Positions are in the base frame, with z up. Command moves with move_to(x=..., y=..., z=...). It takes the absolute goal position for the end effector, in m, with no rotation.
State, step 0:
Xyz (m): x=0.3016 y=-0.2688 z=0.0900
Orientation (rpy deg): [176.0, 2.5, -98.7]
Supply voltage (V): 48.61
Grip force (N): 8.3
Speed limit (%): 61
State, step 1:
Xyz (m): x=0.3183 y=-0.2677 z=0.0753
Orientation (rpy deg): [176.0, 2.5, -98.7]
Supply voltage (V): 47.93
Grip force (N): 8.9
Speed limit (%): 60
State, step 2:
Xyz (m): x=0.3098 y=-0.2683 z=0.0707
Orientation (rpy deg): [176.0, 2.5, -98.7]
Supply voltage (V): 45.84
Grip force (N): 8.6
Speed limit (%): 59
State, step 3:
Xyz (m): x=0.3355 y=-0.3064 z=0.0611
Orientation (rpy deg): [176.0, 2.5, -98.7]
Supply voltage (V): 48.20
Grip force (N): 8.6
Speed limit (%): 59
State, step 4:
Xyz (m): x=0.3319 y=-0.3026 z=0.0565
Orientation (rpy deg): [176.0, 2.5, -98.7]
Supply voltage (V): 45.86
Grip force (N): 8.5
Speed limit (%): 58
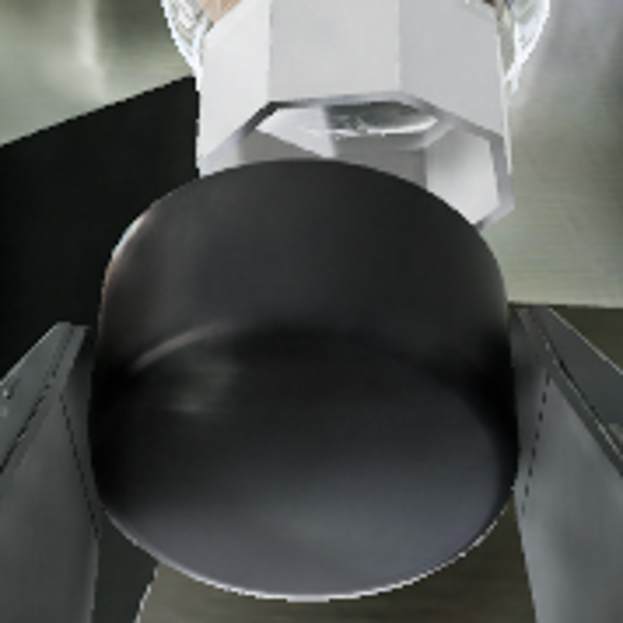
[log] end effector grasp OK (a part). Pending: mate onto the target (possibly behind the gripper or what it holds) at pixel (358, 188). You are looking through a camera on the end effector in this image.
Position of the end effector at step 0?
x=0.3016 y=-0.2688 z=0.0900
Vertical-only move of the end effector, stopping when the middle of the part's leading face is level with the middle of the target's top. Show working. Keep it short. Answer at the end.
Now at x=0.3319 y=-0.3026 z=0.0565
Move by x=0.0000 y=0.0000 z=-0.0134
x: 0.3319 + 0.0000 = 0.3319
y: -0.3026 + 0.0000 = -0.3026
z: 0.0565 - 0.0134 = 0.0431
Final answer: move_to(x=0.3319, y=-0.3026, z=0.0431)
